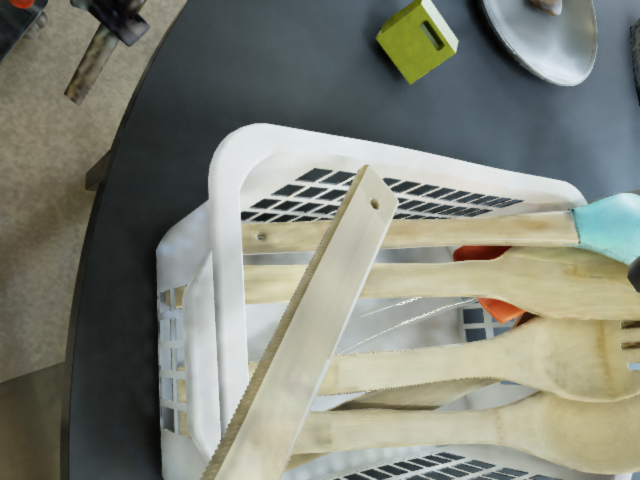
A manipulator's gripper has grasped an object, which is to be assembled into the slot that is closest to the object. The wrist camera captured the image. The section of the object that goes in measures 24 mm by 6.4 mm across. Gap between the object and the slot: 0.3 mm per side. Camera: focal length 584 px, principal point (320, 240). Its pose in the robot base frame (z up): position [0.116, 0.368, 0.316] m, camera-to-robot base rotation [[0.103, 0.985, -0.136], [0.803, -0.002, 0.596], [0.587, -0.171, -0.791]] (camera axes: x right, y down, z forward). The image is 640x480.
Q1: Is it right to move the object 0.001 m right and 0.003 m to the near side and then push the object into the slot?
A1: No. Tilt the object's rear end 5° right, pivoting on its leading end. Then make that move, and slide it straight in.
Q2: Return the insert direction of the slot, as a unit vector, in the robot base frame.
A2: [-0.64, 0.67, -0.38]
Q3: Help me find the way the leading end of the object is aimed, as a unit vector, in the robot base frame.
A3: [-0.61, 0.72, -0.32]
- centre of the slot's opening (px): (432, 35)
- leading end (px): (380, 184)
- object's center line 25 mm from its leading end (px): (365, 213)
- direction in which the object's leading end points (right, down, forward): [0.33, -0.55, 0.77]
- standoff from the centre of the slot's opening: 0.221 m
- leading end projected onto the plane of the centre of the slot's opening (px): (430, 38)
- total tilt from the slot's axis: 5°
